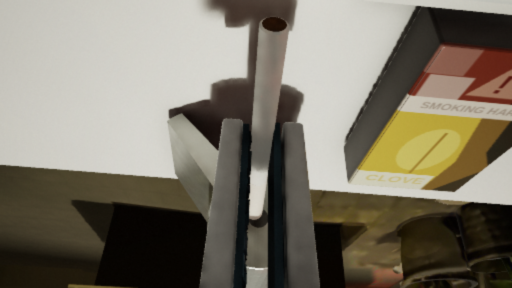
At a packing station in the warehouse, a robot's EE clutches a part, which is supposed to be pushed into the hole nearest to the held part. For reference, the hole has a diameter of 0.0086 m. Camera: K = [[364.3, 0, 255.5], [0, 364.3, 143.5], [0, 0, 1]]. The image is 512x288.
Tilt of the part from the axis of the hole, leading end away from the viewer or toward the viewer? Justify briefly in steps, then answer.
Leading end at (253, 212)
50 mm back along its center line: (262, 134)
If it were straight, that would be at (272, 147)
The difference has a component of 10.0 px away from the viewer
At about 2.75 px/mm, that's 10.0 / 2.75 = 3.6 mm
Its tail end leans asin(3.6 / 50) = 4° that way, so its leading end points toward the viewer
Answer: toward
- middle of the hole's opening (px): (258, 217)
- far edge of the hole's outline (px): (260, 208)
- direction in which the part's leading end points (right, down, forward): [-0.06, 0.62, 0.78]
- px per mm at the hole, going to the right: 2.4
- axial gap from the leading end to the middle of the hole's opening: 3.5 mm
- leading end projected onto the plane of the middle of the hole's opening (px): (252, 215)
